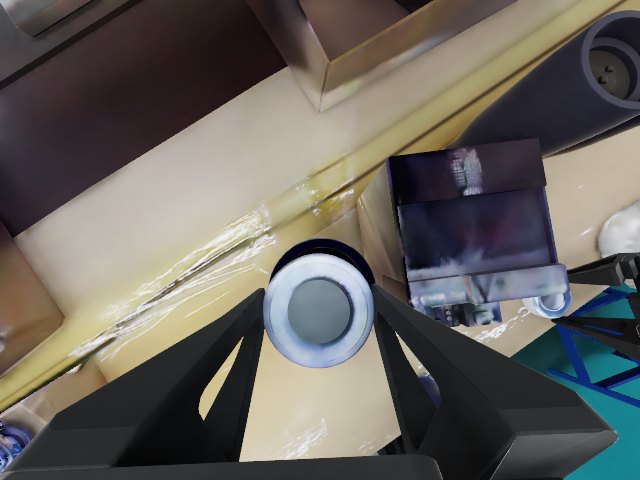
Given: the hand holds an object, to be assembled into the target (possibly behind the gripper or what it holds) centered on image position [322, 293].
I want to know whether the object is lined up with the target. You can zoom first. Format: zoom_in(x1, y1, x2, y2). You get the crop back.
zoom_in(210, 200, 390, 380)
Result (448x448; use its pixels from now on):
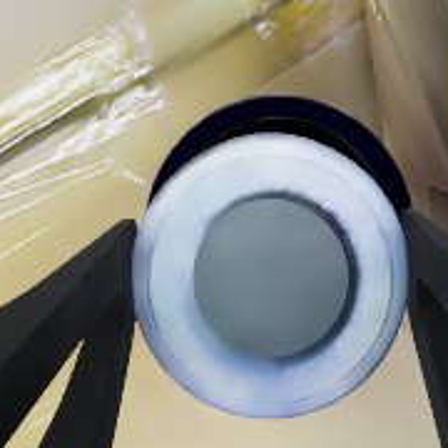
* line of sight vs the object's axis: 15°
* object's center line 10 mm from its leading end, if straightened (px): [269, 271]
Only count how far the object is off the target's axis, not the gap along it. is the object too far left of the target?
yes
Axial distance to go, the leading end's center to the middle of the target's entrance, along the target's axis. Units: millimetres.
Can't tell exactly from nearly end-on: roughly 5 to 20 mm. A look from the side would settle it.
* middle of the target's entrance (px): [279, 231]
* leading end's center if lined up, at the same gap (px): [279, 247]
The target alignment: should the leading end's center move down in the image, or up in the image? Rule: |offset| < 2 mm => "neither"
up
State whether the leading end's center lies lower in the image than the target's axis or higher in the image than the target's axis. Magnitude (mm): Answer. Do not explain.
2.7 mm lower
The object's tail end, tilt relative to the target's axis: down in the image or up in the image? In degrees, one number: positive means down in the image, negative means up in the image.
0
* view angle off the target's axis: 12°
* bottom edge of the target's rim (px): [279, 348]
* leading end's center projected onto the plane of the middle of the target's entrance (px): [270, 241]
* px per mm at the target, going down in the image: 3.7
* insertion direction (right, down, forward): [0.00, 0.04, 1.00]
